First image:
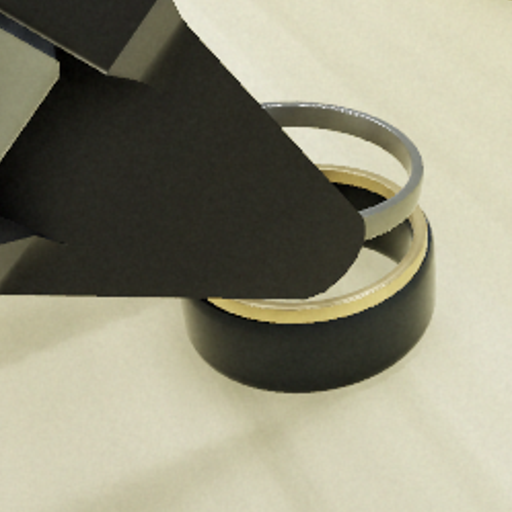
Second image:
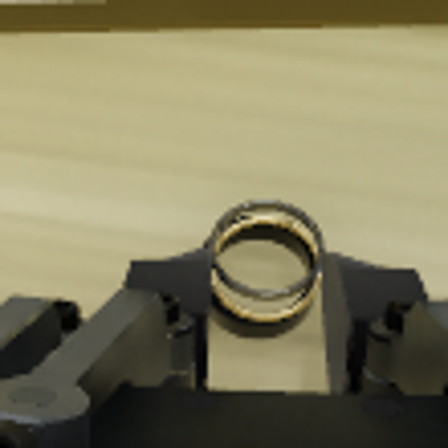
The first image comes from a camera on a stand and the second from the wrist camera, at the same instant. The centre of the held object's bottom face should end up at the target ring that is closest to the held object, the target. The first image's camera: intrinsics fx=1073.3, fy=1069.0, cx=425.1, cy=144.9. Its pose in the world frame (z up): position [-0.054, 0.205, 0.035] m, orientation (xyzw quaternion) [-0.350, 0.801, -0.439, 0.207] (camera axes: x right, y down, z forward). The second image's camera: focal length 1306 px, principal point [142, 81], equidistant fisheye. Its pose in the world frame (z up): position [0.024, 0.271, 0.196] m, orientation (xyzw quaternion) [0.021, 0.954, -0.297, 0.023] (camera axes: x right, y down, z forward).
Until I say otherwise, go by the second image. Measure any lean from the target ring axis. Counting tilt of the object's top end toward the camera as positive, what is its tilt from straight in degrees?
-7°
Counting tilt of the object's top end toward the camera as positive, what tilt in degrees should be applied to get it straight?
7°
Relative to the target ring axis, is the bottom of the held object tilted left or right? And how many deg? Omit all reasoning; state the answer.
1° left
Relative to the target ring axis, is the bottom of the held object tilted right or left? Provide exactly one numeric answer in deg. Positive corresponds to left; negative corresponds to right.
1
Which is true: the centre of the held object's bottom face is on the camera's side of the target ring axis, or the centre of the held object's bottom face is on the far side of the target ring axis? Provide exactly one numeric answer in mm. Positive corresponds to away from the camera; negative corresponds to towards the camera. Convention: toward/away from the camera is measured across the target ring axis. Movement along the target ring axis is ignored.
-0.1
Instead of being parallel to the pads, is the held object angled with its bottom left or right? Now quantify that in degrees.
Can't tell exactly from this view: probably between 22° left and 48° right. I'd look again from closer, or from another side.
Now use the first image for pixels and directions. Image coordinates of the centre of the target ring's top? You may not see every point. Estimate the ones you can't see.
[305, 228]
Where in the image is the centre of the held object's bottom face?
[298, 180]
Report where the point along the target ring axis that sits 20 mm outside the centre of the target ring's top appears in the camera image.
[283, 20]
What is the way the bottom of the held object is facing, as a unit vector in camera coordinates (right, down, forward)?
[-0.09, 0.87, 0.48]
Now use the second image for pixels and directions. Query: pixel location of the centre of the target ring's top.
[265, 264]
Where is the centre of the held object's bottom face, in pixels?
[266, 253]
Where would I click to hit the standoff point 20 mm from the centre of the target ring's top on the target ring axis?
[268, 212]
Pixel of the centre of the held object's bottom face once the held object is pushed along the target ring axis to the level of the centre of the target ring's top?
[265, 265]
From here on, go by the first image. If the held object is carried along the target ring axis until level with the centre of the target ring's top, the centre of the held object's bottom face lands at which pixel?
[303, 228]
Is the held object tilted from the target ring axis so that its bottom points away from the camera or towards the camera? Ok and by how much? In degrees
2° towards
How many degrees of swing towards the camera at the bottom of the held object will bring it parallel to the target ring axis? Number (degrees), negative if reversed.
-2
